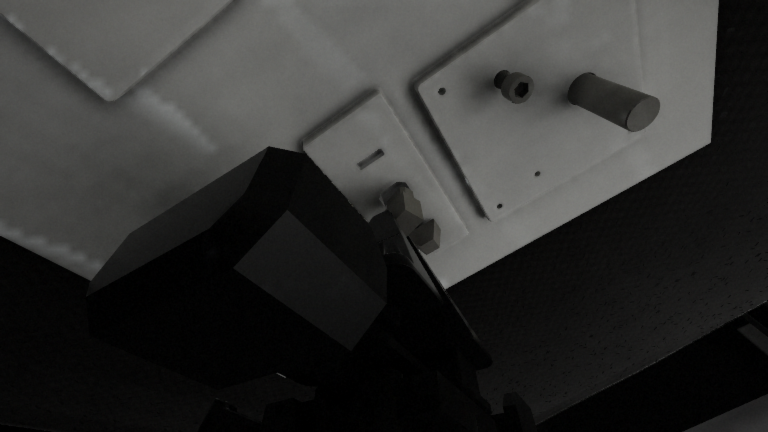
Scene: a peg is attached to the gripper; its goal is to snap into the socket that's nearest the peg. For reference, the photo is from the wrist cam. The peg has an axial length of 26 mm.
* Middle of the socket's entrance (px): (393, 192)
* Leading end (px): (398, 197)
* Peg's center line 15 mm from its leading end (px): (400, 214)
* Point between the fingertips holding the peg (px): (392, 224)
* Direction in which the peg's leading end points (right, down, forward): [-0.04, -0.65, 0.76]
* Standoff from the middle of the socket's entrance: 6.8 mm
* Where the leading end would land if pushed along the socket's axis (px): (396, 191)
